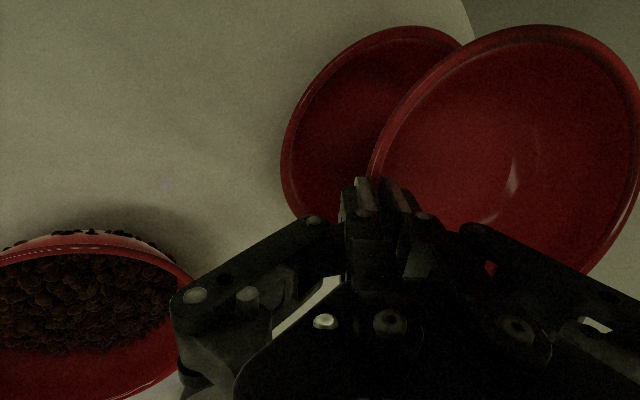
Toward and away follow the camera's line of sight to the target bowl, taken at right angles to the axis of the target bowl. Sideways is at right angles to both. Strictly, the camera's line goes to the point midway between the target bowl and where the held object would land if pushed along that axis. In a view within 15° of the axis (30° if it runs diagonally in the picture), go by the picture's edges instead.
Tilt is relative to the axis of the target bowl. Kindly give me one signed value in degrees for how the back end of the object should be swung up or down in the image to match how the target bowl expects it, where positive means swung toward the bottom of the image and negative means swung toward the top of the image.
+5°
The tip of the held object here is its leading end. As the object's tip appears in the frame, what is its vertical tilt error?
Tip tilted down
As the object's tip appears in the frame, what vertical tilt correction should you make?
Tip tilted up
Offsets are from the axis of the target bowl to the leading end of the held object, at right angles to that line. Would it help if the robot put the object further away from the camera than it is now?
No
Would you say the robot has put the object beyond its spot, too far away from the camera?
Yes
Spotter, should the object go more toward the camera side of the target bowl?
Yes
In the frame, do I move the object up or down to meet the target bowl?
down
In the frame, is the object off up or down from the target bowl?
up
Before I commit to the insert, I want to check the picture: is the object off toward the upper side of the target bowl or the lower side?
It's off toward the upper side in the picture.
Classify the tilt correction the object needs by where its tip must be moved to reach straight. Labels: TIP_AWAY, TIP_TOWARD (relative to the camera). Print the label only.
TIP_TOWARD
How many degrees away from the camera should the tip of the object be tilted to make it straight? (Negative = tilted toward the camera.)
-20°
